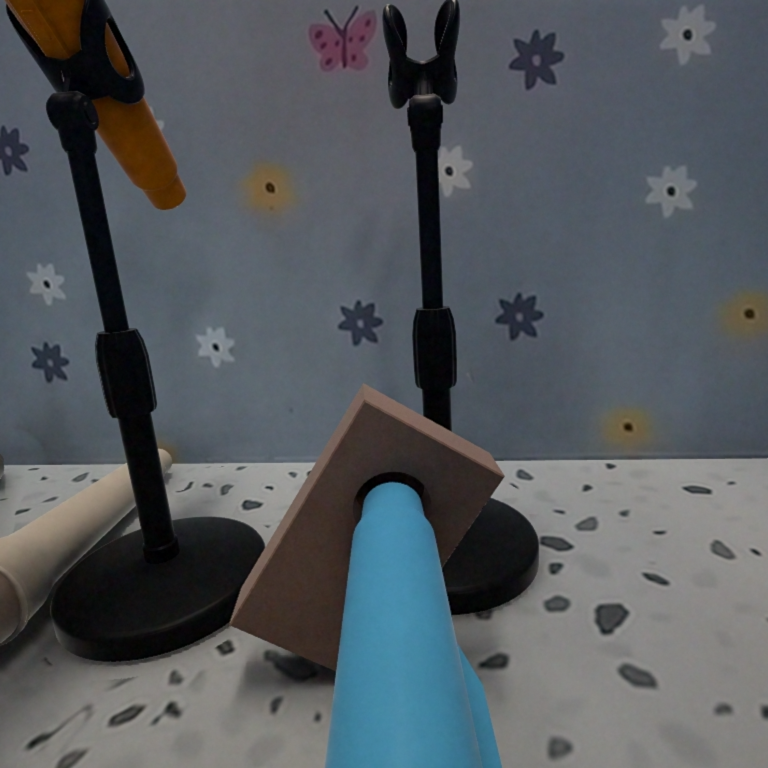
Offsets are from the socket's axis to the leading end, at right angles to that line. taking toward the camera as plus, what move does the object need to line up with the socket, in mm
-1.7 mm
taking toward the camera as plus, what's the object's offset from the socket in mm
+1.7 mm
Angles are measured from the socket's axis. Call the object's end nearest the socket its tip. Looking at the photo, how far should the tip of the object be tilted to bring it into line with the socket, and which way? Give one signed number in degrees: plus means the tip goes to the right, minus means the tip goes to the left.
-4°
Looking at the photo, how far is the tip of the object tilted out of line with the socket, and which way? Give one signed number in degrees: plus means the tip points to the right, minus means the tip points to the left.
4°
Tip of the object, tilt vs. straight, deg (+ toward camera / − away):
5°
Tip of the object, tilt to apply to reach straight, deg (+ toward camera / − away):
-5°
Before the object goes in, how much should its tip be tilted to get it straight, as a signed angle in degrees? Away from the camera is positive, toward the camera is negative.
+5°
